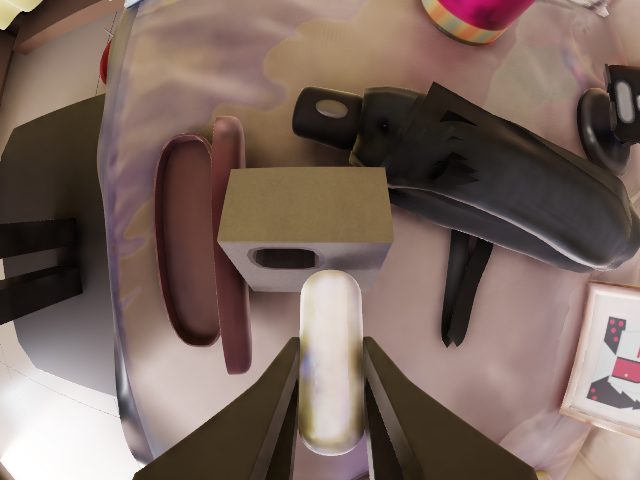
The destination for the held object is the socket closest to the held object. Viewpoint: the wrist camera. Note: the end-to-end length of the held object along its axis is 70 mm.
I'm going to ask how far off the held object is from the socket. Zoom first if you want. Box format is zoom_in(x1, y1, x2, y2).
zoom_in(180, 160, 490, 470)
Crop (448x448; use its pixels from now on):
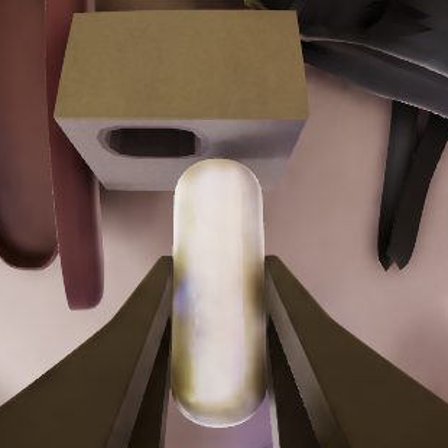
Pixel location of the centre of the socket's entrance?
(153, 143)
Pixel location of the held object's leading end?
(217, 162)
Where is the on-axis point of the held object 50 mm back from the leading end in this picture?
(219, 348)
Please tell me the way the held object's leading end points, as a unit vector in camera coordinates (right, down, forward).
[0.00, -0.88, 0.47]
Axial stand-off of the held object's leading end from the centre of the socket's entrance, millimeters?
2.9 mm
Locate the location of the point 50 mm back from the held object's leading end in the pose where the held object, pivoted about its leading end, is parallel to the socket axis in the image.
(217, 348)
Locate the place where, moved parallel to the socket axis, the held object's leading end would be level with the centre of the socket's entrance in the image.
(217, 152)
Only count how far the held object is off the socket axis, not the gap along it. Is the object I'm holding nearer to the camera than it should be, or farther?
It's farther than it should be.
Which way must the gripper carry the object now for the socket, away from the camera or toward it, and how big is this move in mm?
Toward the camera, 5.4 mm.
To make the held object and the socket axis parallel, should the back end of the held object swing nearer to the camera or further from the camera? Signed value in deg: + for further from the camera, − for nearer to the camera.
1.9
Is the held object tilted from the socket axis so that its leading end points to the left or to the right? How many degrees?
Left, 0.2 deg
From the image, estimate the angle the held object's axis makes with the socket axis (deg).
1.9 deg
